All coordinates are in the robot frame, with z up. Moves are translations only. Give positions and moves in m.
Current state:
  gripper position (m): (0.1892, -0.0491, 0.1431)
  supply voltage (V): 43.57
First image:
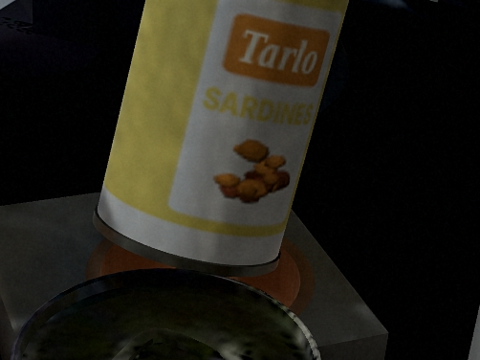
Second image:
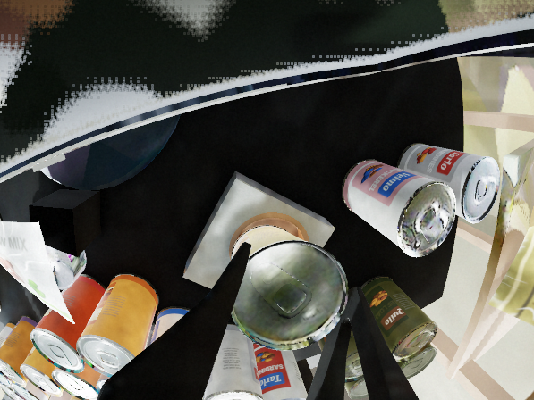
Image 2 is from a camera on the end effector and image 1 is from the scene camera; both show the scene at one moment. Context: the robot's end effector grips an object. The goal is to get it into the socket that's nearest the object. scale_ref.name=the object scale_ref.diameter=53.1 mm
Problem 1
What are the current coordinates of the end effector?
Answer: (0.1892, -0.0491, 0.1431)
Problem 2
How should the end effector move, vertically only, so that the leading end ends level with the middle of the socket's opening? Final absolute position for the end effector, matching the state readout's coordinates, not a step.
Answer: (0.1892, -0.0491, 0.1329)
